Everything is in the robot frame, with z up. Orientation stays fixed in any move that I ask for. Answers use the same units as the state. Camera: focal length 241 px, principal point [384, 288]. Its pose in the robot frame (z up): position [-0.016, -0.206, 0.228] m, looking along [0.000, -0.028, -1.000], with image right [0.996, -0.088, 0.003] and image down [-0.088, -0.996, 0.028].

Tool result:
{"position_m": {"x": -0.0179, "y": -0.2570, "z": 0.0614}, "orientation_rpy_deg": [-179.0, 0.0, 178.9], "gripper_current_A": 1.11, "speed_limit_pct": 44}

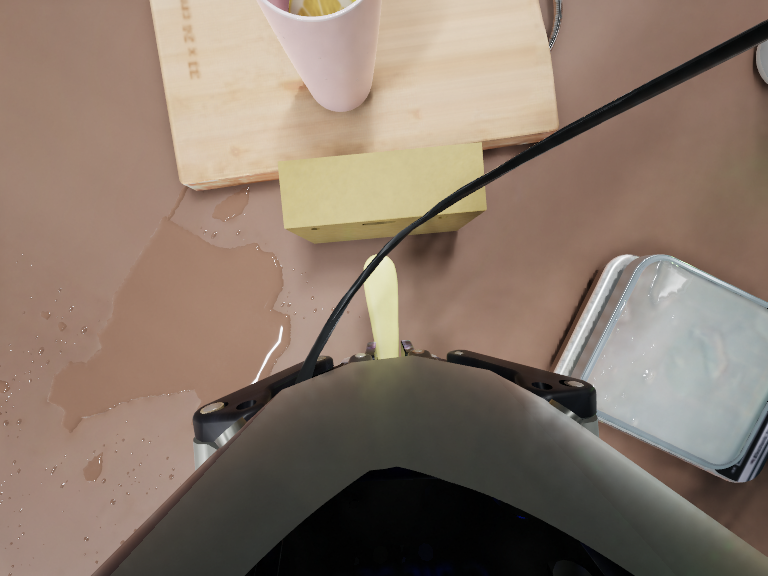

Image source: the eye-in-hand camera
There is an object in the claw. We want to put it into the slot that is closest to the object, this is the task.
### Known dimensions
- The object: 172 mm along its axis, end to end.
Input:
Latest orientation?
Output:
[-179.0, 0.0, 178.9]
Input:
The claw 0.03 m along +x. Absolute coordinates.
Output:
{"x": 0.0121, "y": -0.2570, "z": 0.0614}
